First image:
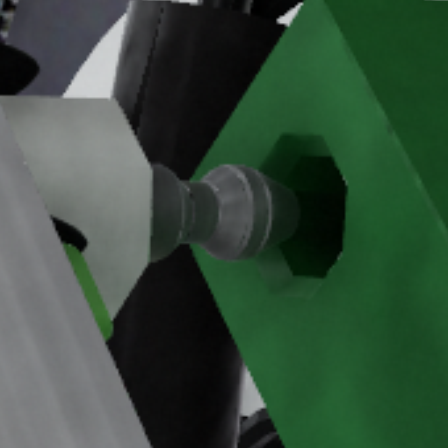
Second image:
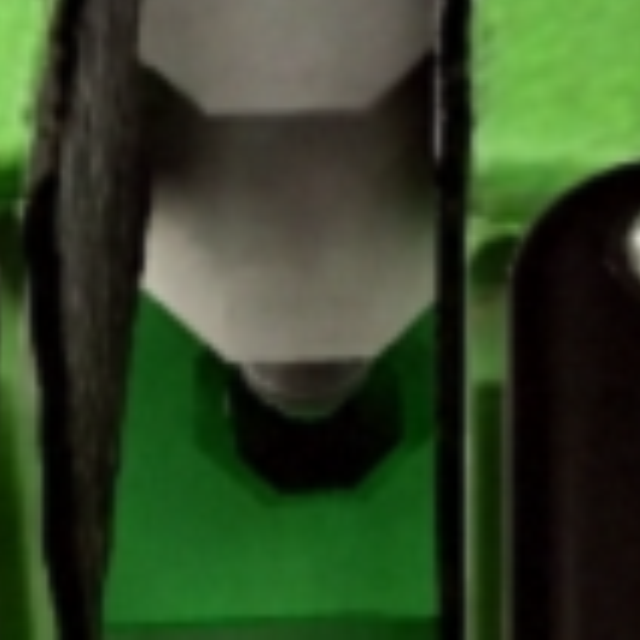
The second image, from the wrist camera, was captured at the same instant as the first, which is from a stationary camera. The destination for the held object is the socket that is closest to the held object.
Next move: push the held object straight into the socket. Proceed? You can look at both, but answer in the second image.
Yes. It's lined up and straight, so guide it straight in.
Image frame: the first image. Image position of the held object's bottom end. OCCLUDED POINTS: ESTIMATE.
(287, 213)
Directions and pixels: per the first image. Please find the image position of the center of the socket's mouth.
(296, 215)
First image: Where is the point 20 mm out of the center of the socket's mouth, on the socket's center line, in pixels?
(66, 202)
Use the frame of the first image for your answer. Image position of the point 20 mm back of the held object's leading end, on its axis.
(57, 211)
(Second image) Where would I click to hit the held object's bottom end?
(308, 388)
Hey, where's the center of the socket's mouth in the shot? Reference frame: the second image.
(312, 396)
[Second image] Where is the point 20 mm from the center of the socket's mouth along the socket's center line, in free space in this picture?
(285, 181)
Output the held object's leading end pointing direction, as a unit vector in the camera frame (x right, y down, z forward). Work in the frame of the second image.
[0.04, 0.67, 0.74]
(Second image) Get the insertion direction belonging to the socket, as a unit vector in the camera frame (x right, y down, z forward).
[0.08, 0.68, 0.73]
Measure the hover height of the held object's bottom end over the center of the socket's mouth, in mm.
1 mm
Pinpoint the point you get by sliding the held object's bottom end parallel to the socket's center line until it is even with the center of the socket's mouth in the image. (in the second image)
(309, 396)
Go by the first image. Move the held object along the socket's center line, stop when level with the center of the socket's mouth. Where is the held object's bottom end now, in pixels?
(295, 213)
